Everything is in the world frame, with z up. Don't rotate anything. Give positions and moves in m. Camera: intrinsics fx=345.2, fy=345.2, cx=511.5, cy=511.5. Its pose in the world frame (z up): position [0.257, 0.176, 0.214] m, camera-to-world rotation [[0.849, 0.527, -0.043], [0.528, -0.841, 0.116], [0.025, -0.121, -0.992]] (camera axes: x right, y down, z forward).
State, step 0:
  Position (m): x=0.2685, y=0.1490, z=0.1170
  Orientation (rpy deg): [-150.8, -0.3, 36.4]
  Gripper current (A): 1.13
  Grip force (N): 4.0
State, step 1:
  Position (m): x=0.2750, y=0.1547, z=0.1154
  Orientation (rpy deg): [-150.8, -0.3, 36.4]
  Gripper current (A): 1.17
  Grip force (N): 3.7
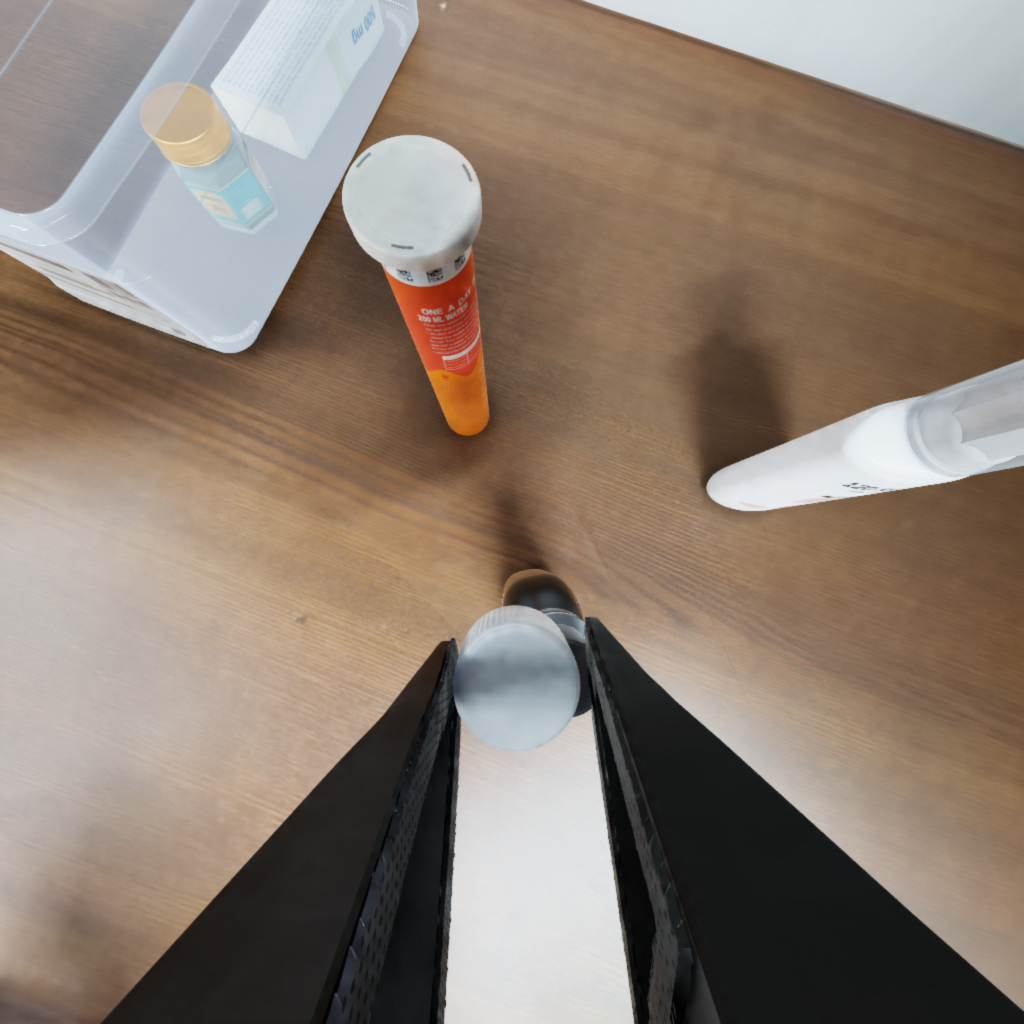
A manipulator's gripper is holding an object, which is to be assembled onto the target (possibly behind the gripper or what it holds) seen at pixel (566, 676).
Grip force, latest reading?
3.7 N
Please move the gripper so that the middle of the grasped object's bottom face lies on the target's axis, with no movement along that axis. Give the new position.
x=0.2904, y=0.1579, z=0.1154
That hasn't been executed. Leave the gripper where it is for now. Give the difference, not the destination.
x=0.0000, y=0.0000, z=0.0000
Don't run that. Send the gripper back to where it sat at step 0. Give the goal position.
x=0.2685, y=0.1490, z=0.1170
